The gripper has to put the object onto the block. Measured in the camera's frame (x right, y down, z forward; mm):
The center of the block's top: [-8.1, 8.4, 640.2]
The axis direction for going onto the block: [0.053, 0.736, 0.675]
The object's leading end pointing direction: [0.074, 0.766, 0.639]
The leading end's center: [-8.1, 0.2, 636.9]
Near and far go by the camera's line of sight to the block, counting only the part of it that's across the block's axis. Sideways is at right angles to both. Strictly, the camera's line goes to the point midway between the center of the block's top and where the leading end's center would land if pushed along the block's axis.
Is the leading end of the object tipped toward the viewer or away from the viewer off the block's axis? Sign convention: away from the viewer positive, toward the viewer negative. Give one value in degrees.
-3

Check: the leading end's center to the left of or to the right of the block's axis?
right

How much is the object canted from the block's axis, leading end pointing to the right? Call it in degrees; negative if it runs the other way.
1

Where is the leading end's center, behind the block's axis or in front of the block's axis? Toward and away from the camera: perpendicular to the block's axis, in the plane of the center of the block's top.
behind
